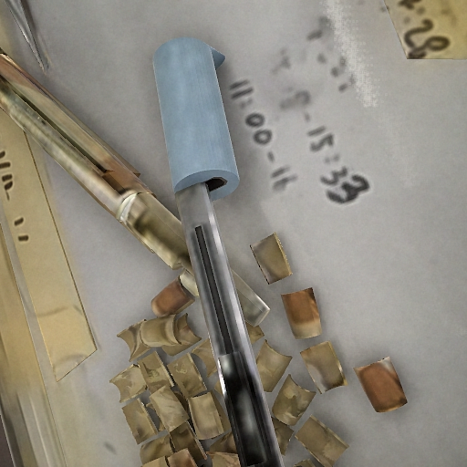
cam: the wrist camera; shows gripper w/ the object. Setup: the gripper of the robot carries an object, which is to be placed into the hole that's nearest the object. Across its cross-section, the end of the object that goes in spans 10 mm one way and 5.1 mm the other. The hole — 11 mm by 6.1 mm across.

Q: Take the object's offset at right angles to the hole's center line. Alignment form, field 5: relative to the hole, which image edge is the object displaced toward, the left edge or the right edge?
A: Left edge
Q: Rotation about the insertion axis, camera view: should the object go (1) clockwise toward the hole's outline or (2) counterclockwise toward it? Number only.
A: 2
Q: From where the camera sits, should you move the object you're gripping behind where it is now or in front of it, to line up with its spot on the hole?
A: Behind
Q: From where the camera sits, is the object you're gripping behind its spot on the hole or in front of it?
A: In front
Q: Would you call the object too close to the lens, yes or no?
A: Yes
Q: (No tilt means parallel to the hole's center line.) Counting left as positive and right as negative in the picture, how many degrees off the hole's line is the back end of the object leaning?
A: -4.0°
